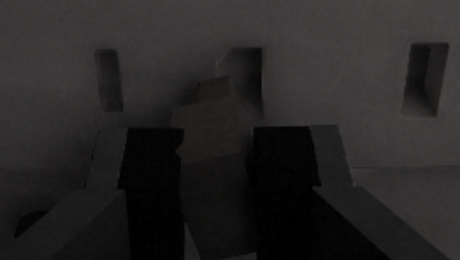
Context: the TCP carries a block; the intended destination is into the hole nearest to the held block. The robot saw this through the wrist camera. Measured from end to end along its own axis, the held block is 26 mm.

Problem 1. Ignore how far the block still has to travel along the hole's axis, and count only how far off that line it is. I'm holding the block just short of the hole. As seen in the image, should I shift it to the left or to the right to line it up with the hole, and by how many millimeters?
To the right, 4 mm
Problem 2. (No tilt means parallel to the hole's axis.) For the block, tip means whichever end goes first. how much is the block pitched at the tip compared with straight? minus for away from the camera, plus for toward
-6°
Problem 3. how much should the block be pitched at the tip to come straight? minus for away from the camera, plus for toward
+6°
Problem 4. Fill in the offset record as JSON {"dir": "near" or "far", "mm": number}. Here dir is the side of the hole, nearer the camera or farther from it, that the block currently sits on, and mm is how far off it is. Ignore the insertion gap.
{"dir": "far", "mm": 1}
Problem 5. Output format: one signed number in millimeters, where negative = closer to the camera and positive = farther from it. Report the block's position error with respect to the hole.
1
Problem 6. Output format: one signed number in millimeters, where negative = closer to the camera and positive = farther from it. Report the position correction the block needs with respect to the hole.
-1
